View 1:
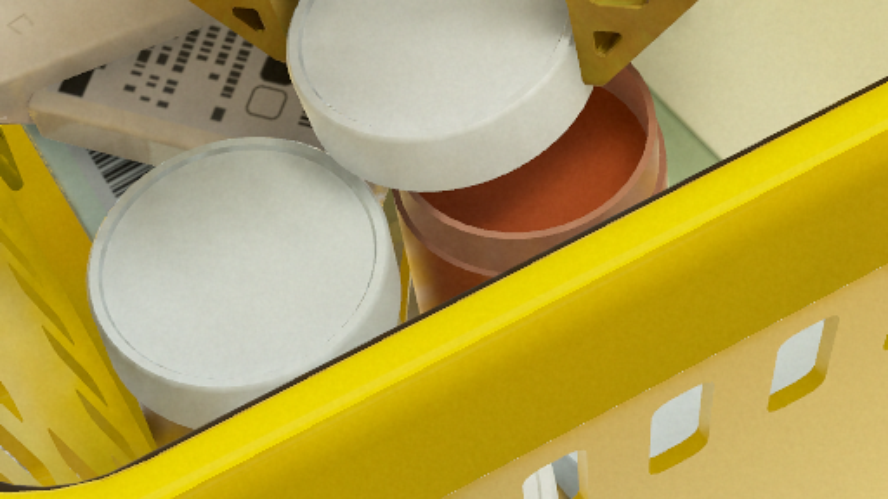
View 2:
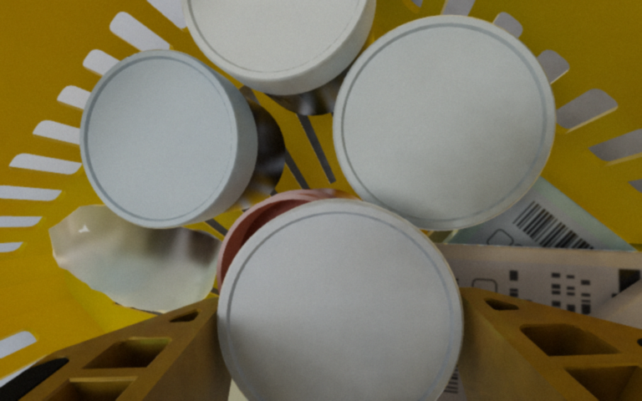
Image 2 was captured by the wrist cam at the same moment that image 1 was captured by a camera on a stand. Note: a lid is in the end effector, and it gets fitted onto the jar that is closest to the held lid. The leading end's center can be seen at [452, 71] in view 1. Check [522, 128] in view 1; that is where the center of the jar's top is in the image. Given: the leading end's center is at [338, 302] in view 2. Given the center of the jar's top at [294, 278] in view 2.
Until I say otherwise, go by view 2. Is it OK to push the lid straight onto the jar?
No. Swing the lid's tail end 8° to the left, pivoting on its leading end. Shift the lid 13.8 mm to the left and 3.7 mm toward the top of the picture. Then guide it straight on.
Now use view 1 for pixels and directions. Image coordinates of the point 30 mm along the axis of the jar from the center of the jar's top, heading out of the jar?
[506, 24]
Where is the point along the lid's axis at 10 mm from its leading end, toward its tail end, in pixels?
[439, 36]
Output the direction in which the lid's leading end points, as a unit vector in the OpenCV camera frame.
[0.24, 0.58, 0.78]
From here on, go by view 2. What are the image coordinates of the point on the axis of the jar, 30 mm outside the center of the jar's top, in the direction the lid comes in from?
[257, 316]
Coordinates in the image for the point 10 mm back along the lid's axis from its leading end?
[338, 316]
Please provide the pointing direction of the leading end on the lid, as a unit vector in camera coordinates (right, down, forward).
[0.05, -0.04, 1.00]
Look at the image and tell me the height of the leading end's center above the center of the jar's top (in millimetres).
7.8
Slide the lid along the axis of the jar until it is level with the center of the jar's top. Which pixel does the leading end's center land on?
[342, 293]
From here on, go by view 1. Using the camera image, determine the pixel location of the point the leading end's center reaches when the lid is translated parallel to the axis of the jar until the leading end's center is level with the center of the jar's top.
[457, 98]
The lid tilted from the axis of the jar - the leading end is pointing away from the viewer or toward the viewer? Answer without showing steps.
Toward
